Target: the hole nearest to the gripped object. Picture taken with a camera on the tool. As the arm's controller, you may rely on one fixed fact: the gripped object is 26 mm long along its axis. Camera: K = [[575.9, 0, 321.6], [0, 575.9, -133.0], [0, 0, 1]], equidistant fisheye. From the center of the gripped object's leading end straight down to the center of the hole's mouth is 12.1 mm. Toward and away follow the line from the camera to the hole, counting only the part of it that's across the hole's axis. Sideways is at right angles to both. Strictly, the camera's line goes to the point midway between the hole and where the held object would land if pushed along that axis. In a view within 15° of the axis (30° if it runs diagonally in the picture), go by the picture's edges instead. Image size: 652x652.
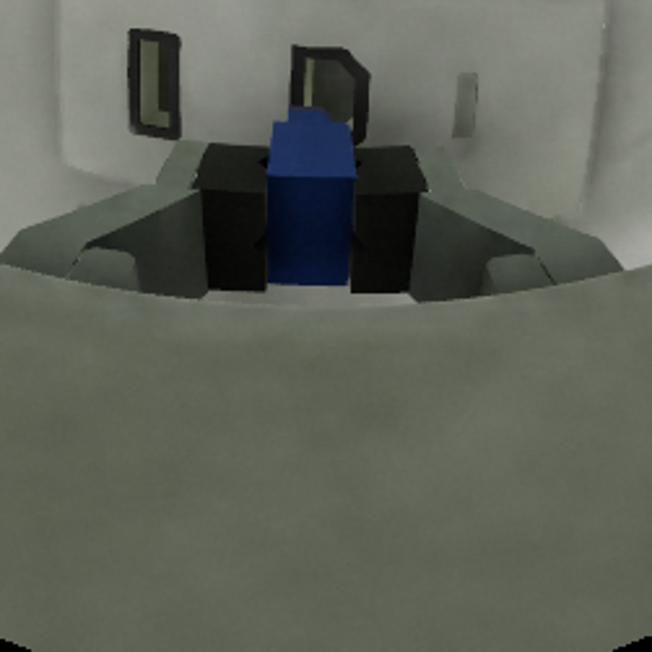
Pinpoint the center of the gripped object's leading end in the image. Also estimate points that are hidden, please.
[309, 145]
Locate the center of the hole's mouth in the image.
[328, 104]
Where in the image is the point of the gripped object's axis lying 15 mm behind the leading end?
[309, 192]
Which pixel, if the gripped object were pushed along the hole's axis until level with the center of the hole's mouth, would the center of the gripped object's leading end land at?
[318, 124]
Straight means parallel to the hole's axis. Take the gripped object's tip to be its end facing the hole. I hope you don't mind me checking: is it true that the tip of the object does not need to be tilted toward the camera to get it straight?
Yes
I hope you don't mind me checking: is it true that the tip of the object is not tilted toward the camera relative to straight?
No
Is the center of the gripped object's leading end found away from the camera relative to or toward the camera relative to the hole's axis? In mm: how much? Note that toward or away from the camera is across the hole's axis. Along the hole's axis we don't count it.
away, 5 mm
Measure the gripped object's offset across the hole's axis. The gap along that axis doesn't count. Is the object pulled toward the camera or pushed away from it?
pushed
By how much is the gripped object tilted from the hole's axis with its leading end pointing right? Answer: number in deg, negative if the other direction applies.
-11
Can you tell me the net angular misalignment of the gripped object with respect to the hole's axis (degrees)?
13°
